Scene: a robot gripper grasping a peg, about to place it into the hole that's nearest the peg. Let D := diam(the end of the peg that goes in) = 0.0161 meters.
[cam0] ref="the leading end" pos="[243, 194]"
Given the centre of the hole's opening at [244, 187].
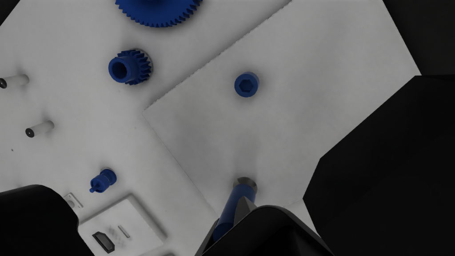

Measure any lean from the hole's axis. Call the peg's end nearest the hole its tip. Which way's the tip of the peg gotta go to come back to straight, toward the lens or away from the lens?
Toward

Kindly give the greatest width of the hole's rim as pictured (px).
25 px

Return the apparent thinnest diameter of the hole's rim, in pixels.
21 px

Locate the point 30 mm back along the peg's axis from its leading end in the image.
[235, 217]

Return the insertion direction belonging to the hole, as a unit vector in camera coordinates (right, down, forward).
[0.23, -0.34, 0.91]

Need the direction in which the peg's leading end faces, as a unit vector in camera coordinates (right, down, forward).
[0.20, -0.17, 0.96]

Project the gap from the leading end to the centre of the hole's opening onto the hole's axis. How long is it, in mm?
8 mm

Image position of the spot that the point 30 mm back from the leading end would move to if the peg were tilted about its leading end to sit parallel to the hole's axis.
[234, 225]

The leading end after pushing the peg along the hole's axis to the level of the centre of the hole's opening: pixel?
[245, 188]

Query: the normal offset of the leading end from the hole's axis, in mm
0 mm
